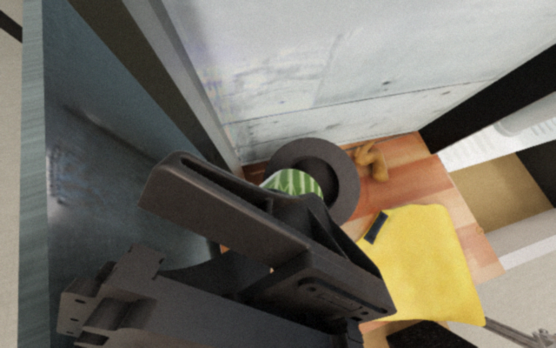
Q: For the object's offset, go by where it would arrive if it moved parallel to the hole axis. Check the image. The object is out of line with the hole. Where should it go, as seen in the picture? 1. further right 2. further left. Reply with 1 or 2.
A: 1
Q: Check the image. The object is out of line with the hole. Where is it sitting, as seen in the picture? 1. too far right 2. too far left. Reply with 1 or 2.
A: 2
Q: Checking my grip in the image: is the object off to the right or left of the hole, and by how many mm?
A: Left, 13 mm
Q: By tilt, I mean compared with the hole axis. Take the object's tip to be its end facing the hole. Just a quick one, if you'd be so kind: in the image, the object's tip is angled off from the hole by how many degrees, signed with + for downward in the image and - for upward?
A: -17°
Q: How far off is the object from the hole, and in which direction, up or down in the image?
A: 11 mm down
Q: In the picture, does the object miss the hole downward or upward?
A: It misses downward in the picture.
